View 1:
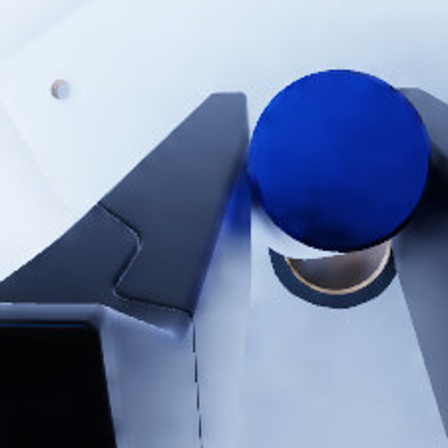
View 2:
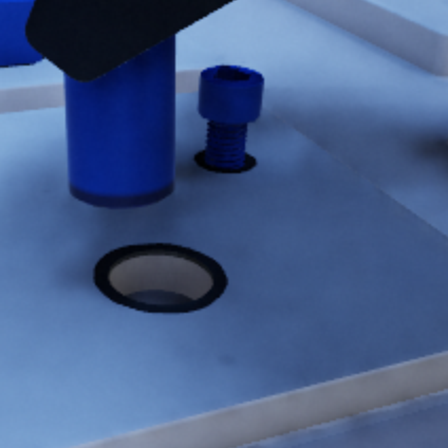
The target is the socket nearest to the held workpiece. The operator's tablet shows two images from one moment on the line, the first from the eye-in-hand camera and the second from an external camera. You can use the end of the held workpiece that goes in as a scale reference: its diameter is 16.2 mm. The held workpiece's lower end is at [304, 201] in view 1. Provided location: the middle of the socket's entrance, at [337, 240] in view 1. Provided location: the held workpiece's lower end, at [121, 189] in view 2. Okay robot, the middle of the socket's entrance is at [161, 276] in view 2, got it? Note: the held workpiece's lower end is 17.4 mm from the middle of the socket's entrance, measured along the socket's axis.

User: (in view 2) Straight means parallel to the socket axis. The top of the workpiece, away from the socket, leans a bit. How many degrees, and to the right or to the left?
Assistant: 3° to the left
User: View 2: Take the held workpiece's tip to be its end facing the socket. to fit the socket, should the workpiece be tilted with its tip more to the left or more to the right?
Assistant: left
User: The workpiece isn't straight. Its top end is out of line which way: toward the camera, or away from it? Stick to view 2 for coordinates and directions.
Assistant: away
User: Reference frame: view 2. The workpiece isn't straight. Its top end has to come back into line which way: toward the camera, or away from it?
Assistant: toward
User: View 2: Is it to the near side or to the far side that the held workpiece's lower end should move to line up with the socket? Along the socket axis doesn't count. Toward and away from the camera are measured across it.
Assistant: Far side
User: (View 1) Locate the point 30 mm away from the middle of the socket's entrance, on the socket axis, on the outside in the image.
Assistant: [344, 249]
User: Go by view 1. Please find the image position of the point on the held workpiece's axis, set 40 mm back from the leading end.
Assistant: [330, 169]
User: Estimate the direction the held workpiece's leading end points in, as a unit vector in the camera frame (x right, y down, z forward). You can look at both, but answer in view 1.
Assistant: [-0.05, 0.21, 0.98]
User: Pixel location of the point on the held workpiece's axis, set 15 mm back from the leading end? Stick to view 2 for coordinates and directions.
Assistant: [119, 93]
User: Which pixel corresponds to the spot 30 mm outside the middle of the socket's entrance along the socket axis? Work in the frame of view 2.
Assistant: [171, 104]
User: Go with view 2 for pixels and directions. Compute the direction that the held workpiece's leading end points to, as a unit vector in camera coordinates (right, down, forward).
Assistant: [0.01, 0.93, 0.38]
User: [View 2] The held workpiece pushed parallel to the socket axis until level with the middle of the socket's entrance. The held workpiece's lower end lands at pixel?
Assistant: [118, 287]
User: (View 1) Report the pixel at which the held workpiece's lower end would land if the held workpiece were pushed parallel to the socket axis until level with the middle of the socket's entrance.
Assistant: [305, 201]
